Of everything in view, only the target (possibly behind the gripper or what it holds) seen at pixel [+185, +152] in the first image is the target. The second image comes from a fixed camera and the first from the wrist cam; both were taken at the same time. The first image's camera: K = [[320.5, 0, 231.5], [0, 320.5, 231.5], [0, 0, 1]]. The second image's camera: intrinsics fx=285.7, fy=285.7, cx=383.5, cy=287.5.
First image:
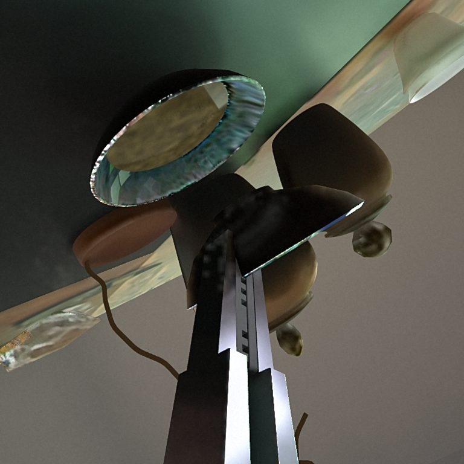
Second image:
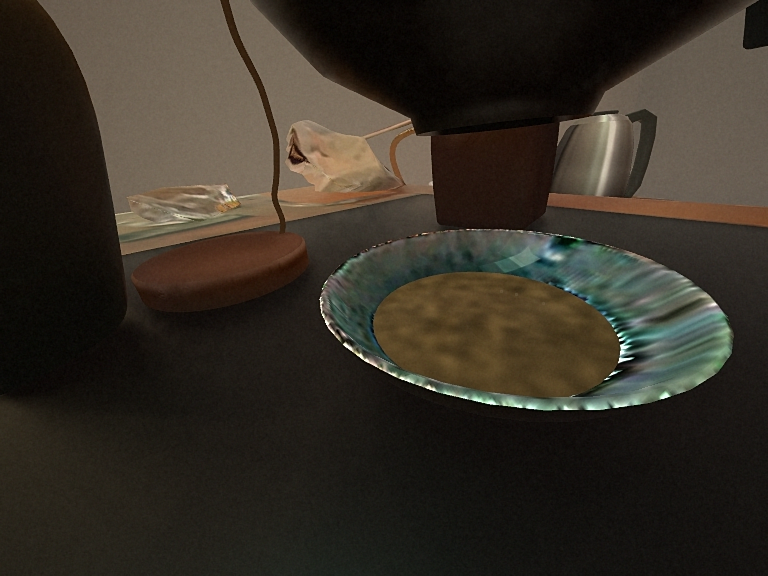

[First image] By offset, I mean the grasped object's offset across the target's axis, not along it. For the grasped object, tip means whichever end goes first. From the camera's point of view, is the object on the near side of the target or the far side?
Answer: The far side.
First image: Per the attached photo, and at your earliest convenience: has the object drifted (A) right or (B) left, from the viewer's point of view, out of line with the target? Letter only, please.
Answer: A
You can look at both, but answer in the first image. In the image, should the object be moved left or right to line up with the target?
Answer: Left
